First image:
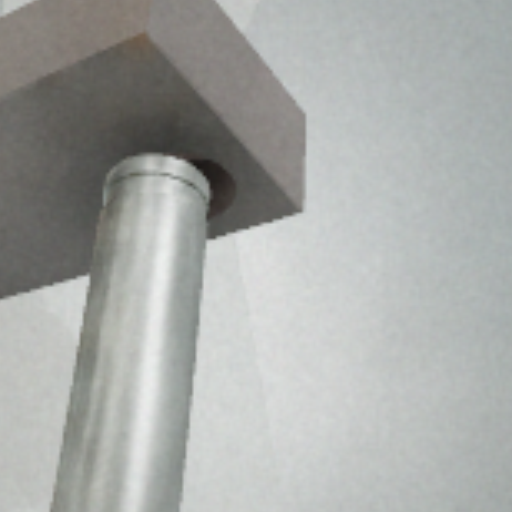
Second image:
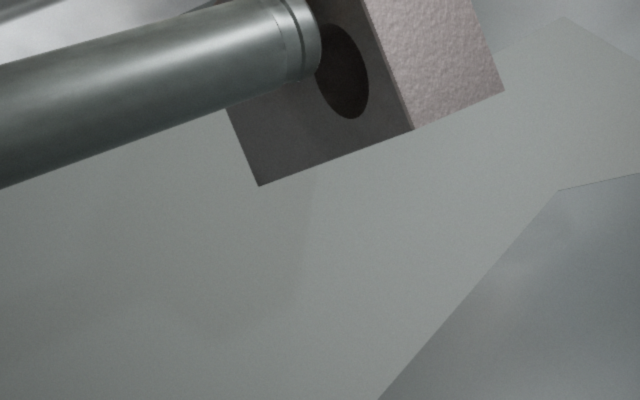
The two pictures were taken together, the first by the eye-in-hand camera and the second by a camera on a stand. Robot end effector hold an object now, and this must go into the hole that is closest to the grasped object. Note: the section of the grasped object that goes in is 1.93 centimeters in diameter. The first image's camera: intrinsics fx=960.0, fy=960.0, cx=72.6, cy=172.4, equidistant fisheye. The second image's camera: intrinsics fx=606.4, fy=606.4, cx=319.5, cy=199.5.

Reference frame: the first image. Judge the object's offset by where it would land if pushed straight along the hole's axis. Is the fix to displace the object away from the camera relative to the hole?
Yes

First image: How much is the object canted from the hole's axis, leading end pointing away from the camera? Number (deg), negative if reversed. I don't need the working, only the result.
0

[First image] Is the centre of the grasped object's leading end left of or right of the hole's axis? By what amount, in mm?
left, 4 mm
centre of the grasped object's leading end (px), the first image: (158, 184)
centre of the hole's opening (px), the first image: (181, 188)
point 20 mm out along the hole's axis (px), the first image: (170, 273)
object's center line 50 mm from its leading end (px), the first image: (126, 438)
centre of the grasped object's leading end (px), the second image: (297, 33)
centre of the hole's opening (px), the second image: (338, 72)
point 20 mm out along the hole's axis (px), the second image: (261, 99)
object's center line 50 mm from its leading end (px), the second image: (62, 107)
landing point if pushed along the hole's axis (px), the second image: (325, 24)
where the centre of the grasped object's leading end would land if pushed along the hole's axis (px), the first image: (162, 153)

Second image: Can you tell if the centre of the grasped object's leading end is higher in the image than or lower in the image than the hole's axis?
higher
